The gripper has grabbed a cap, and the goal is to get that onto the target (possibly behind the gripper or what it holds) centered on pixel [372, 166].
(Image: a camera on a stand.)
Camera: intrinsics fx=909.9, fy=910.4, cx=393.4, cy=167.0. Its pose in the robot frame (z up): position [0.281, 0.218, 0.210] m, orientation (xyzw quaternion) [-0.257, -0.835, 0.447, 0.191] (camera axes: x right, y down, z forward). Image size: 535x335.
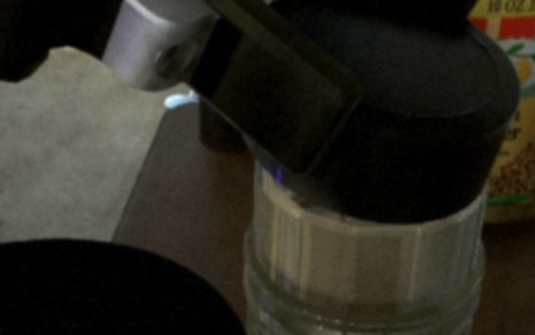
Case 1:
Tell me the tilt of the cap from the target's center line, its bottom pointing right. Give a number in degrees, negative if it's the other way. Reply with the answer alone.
-10.5

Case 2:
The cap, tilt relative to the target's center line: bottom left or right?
left

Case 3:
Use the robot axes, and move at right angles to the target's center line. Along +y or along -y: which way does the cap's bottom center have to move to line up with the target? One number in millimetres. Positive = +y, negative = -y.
1.3

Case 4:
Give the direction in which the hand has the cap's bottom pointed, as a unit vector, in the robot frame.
[0.08, -0.20, -0.98]

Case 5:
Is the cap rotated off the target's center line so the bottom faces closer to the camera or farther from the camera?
farther

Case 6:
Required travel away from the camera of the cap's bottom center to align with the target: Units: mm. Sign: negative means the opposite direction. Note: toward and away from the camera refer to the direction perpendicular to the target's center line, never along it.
-0.2

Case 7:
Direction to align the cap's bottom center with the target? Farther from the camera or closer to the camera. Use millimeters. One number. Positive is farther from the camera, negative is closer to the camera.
-0.2

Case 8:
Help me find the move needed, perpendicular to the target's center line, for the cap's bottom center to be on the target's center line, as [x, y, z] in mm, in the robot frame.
[-1.3, 1.3, 0.0]

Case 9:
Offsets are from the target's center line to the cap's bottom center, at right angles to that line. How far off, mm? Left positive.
1.9 mm

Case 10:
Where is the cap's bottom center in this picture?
(366, 136)

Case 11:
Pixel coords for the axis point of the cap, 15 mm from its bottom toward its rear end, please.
(385, 79)

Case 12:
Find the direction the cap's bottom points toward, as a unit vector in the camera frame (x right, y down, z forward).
[-0.27, 0.76, 0.60]

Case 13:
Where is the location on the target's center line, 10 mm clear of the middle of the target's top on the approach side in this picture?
(376, 126)

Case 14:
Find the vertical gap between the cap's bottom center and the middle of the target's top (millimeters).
7.3

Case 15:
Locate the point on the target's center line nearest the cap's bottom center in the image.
(375, 137)

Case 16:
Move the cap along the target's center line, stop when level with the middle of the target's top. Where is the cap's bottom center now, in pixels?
(364, 165)
